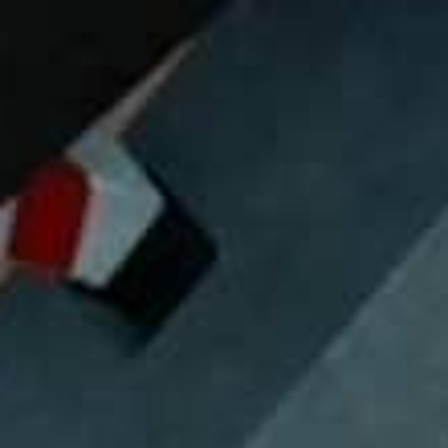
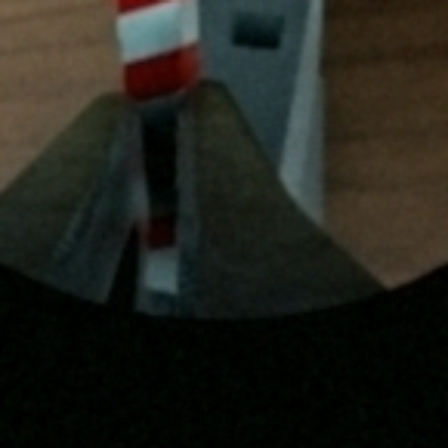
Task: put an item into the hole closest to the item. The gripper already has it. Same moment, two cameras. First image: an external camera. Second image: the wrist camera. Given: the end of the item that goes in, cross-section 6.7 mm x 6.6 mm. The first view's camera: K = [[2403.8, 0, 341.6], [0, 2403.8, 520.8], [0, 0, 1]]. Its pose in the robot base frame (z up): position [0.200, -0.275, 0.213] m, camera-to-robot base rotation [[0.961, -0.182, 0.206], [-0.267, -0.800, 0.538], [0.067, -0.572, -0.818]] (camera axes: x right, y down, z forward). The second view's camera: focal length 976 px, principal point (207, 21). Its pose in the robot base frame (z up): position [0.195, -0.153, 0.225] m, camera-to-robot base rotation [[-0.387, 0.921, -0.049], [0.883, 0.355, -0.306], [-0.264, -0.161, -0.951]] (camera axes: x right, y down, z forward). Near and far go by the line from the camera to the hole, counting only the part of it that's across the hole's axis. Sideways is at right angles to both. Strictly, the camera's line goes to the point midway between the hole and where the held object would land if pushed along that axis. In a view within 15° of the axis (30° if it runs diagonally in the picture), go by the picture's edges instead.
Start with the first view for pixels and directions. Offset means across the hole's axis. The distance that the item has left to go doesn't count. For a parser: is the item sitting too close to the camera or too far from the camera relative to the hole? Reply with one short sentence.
It is too close to the camera.

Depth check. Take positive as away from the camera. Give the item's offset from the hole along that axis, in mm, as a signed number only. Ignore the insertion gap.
-2.0

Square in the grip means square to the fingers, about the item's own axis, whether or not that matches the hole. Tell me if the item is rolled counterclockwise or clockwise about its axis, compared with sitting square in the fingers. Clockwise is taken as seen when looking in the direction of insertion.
Clockwise

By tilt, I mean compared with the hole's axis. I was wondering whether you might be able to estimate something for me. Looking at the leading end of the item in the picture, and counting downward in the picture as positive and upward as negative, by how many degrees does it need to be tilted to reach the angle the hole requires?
+7°

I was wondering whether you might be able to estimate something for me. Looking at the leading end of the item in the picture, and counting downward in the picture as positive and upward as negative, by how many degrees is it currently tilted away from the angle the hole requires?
-7°
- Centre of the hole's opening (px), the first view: (137, 265)
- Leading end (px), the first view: (110, 213)
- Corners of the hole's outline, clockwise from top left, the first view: (148, 163), (224, 252), (127, 369), (55, 278)
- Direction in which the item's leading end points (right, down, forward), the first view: [0.61, 0.13, 0.78]
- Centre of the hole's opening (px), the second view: (193, 286)
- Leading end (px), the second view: (176, 273)
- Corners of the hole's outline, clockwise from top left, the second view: (166, 252), (235, 262), (222, 323), (149, 312)
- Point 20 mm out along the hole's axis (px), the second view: (187, 184)
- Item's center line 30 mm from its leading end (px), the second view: (162, 77)
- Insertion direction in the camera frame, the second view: [0.03, 0.76, 0.64]
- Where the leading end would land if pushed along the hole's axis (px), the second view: (179, 302)
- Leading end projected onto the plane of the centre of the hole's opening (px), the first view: (175, 246)
